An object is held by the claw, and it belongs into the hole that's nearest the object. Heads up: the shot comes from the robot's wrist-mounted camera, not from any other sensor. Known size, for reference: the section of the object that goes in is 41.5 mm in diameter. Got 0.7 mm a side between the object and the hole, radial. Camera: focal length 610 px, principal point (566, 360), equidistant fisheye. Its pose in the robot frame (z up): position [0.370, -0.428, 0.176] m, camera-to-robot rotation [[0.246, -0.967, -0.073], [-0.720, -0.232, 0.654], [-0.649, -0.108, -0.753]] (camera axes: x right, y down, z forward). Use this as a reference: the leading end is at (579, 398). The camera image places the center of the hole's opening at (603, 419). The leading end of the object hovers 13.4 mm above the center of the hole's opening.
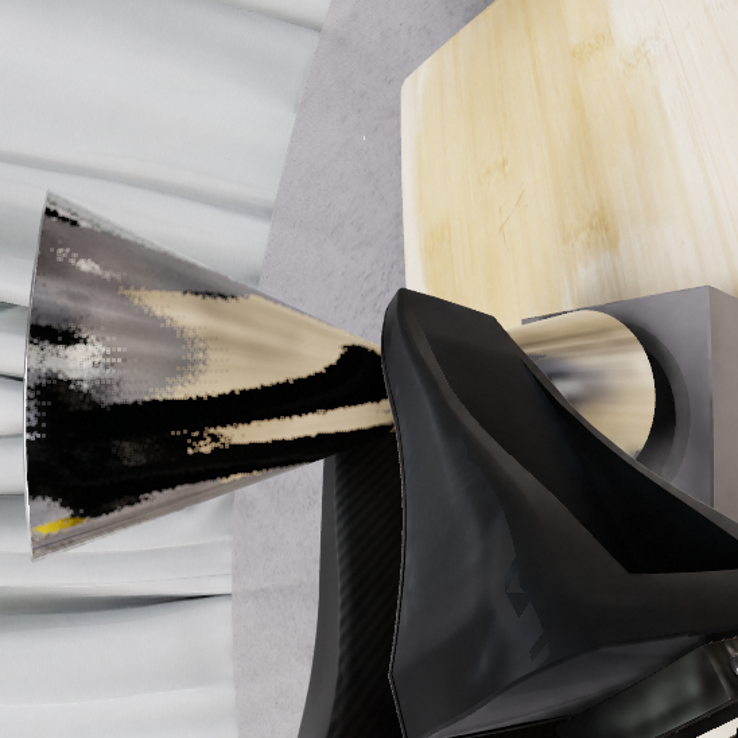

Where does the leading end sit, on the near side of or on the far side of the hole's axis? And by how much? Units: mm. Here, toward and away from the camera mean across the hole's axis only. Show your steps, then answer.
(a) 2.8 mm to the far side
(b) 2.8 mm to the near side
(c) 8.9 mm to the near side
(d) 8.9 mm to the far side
Leading end at (579, 398), hole at (603, 419)
Gap along the axis ≈ 13.4 mm
Pushed straight in, it lands at (613, 401)
Its miss has a component of 8.9 px to the near side
Scale that way ≈ 3.16 px/mm
Offset = 8.9 / 3.16 = 2.8 mm
Answer: b
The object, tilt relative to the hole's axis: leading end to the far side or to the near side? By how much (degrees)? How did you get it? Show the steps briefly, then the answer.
If it were straight, the object would be seen about 40° from end-on
It's seen about 38° from end-on
Its back end leans 40 - 38 = 2° to the near side, so its leading end points to the far side
Answer: 2 deg to the far side
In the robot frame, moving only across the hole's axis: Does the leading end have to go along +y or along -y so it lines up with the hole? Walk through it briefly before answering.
Move toward the bottom of the picture ≈ 4.7 mm, along [-0.97, -0.23, 0.00]
Move to the far side ≈ 2.8 mm, along [-0.23, 0.97, 0.00]
y: 4.7 × -0.23 + 2.8 × 0.97 = 1.6 mm
Answer: +y
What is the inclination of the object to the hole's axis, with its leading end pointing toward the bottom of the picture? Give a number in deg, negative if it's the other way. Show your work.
Leading end at (579, 398)
50 mm back along its center line: (404, 393)
If it were straight, that would be at (400, 380)
The difference has a component of 12.9 px toward the bottom of the picture
At about 5.66 px/mm, that's 12.9 / 5.66 = 2.3 mm
Its back end leans asin(2.3 / 50) = 3° that way, so its leading end points toward the top of the picture
Answer: -3
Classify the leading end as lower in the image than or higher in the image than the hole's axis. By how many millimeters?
4.7 mm higher
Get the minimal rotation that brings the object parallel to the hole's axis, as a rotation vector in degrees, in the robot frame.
[-2, 2, 0]
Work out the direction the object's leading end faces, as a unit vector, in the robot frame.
[0.04, 0.04, -1.00]
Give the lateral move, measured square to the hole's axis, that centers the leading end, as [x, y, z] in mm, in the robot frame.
[-5.2, 1.7, 0.0]
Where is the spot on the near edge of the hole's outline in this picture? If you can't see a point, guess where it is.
(675, 425)
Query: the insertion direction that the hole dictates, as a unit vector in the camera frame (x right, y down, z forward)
[0.65, 0.11, 0.75]
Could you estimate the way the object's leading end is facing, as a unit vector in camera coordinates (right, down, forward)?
[0.63, 0.06, 0.77]
